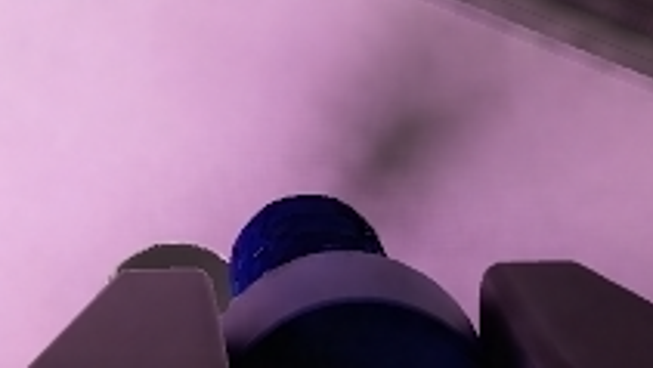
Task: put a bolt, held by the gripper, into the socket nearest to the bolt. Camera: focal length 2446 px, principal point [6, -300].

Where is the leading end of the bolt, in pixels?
[306, 268]

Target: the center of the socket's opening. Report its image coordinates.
[177, 324]

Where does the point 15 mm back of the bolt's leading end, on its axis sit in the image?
[330, 352]

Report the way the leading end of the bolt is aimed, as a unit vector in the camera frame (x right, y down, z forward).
[0.05, -0.03, 1.00]

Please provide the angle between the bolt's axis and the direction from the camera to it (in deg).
15°

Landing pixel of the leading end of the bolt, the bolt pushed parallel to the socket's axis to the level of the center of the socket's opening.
[304, 232]

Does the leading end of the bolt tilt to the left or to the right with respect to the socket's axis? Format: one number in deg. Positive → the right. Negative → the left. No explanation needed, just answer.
-3

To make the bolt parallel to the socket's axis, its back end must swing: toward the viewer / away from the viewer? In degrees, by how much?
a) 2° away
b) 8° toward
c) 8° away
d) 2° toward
a

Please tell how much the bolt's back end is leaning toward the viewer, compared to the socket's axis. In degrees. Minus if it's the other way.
+2

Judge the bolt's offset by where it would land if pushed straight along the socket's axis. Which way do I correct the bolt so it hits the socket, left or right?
left

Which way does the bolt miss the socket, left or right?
right

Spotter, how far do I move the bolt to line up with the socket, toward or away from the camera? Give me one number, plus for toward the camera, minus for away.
-5.6 mm

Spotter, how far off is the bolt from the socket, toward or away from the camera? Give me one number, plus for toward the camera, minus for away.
+5.6 mm
